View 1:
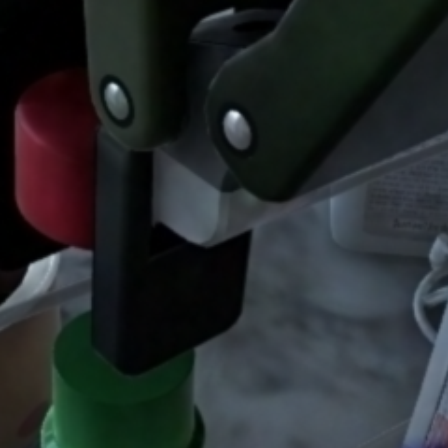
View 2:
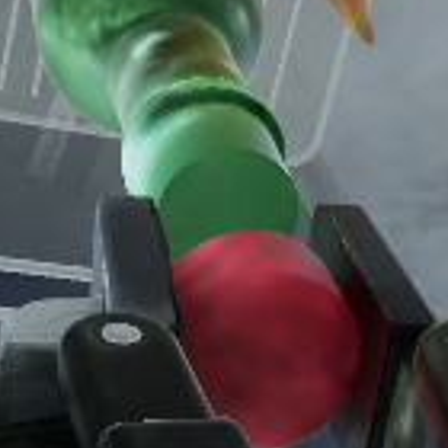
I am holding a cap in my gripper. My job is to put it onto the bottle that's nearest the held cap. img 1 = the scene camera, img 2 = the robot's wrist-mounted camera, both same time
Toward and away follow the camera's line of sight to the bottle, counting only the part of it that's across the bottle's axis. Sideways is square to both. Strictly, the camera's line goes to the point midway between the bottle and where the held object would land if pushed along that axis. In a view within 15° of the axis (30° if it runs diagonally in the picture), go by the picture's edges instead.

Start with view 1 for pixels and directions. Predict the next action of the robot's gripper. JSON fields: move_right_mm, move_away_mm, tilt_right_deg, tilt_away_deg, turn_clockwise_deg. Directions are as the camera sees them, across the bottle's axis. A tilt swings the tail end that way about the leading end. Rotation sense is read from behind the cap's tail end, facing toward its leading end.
{"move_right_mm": 2.2, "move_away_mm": -2.1, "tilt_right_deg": -3, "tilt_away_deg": -3, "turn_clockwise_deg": 0}
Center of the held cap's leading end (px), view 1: (108, 199)
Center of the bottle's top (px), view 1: (124, 351)
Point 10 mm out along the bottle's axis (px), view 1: (124, 303)
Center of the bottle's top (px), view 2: (227, 216)
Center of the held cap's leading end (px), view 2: (243, 317)
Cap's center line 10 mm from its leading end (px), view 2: (258, 355)
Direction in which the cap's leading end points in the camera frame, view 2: [-0.07, -0.34, 0.94]
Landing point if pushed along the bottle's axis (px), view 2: (207, 218)
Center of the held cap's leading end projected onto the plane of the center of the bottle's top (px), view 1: (109, 341)
